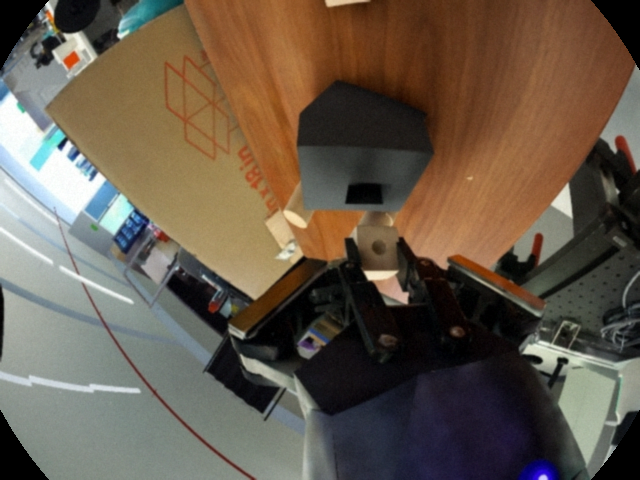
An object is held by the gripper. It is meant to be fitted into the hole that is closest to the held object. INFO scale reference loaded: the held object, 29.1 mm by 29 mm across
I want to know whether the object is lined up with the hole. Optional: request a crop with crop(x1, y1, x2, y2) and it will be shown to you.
crop(330, 160, 460, 290)
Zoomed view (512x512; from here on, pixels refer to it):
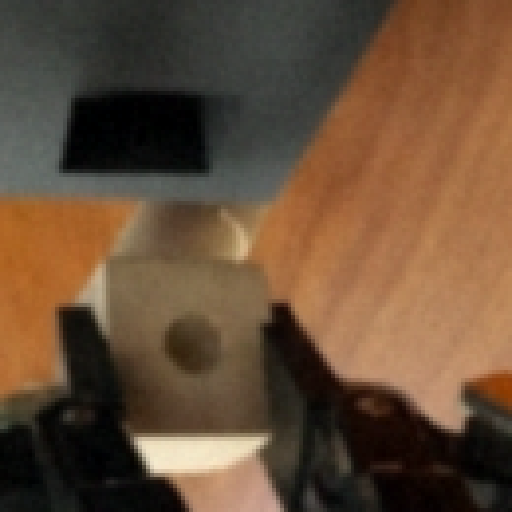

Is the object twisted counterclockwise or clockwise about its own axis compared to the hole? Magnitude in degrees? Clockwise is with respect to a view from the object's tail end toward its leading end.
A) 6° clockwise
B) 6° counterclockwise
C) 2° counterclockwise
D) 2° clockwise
A

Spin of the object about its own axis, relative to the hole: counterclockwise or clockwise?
Clockwise

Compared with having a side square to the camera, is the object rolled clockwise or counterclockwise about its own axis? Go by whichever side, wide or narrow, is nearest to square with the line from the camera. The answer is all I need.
Clockwise

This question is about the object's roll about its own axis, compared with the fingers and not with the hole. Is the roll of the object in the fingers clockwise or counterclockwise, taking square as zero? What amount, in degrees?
9° clockwise
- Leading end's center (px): (161, 289)
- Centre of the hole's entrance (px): (147, 136)
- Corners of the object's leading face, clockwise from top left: (102, 252), (266, 262), (209, 319), (65, 314)
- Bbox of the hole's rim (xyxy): [58, 88, 246, 177]
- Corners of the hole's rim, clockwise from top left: (74, 88), (246, 95), (208, 177), (58, 173)
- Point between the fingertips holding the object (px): (169, 354)
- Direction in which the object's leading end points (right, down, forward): [0.00, -0.94, 0.35]
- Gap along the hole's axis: 0.0314 m
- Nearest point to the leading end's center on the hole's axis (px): (159, 288)
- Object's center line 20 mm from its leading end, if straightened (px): (167, 397)
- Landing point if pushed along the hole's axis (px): (148, 137)
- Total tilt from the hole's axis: 1°
